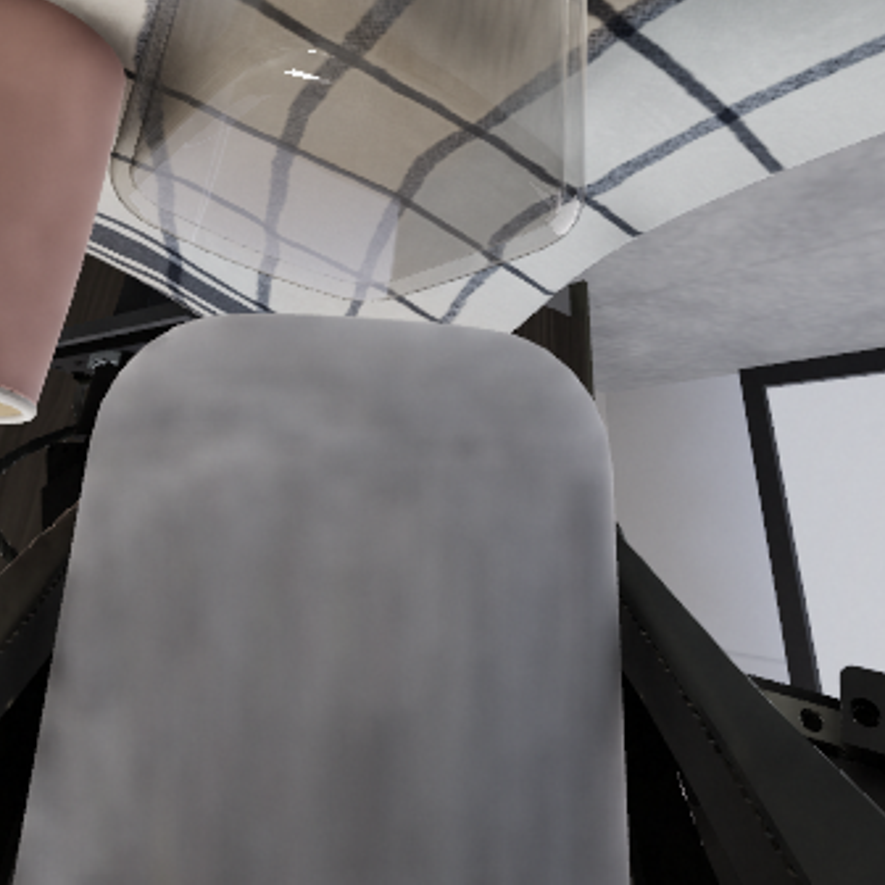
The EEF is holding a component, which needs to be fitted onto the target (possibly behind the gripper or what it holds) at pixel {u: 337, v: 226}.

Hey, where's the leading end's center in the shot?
(362, 323)
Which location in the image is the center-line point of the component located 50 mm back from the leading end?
(336, 729)
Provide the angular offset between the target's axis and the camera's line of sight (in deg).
63°
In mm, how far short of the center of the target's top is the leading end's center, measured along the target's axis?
12.1 mm
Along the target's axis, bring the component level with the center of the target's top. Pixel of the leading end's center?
(371, 246)
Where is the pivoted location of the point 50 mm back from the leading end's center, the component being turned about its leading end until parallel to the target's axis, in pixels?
(306, 782)
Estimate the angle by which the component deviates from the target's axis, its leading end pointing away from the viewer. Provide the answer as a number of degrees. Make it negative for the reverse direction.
-16
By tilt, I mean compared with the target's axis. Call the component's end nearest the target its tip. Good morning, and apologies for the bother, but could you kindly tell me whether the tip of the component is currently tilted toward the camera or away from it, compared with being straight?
Toward
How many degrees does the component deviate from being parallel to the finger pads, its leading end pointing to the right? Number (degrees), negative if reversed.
+1
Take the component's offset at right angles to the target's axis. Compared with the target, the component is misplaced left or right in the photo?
Right
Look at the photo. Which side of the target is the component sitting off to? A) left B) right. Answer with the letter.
B
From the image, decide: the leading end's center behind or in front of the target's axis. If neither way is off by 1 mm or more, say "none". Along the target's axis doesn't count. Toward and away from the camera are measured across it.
behind
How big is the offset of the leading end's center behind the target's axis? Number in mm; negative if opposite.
+5.0
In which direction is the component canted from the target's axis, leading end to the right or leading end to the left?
left
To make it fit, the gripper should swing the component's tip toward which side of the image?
Right
